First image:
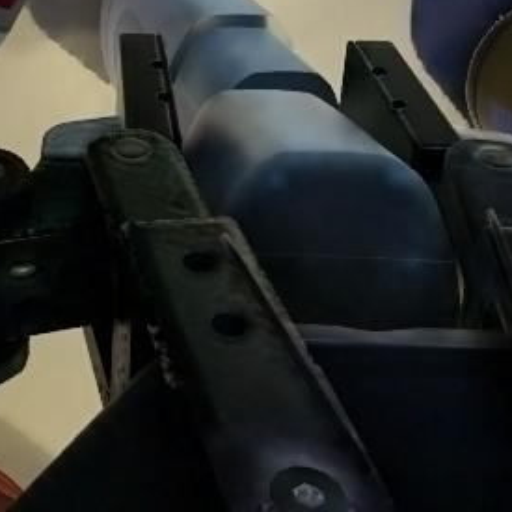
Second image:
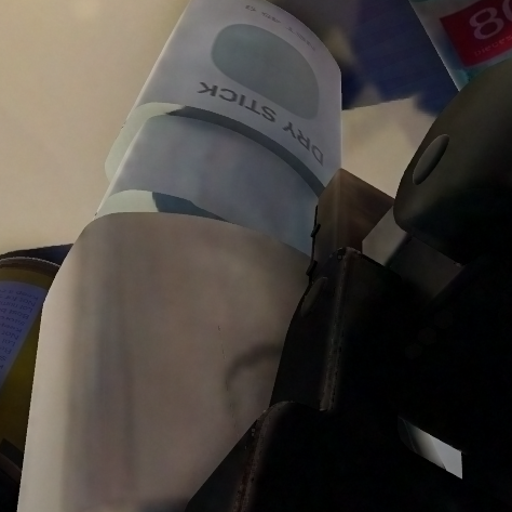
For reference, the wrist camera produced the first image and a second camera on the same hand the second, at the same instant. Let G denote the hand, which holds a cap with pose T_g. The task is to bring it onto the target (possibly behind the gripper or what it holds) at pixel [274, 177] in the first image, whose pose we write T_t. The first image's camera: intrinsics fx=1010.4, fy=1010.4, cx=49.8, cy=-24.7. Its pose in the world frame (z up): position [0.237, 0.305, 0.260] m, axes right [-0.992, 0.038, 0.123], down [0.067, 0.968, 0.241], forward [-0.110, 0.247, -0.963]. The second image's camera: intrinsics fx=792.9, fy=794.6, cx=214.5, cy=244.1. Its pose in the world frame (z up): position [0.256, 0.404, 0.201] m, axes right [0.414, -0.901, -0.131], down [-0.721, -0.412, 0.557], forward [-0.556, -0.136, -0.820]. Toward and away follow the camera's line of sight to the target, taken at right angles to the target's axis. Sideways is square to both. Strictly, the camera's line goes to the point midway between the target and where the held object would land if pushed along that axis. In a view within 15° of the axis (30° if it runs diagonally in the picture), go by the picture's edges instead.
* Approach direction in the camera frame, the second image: [0.13, -0.56, 0.82]
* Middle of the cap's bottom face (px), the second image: (217, 326)
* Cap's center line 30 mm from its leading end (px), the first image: (302, 302)
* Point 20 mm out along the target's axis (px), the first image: (316, 232)
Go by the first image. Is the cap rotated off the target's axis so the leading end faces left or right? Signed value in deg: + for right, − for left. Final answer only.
0
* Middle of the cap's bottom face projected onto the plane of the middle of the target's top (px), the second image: (234, 241)
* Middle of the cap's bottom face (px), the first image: (259, 231)
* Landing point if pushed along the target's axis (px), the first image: (222, 175)
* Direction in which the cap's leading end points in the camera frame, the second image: [-0.11, -0.52, 0.85]
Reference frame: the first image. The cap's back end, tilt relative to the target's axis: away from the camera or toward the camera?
Toward
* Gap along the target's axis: 20 mm
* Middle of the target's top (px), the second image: (202, 280)
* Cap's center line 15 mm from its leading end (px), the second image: (232, 404)
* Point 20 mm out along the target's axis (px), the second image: (181, 365)
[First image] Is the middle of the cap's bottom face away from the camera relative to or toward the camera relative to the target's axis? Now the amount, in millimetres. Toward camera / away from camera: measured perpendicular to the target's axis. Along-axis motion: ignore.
Toward, 6 mm
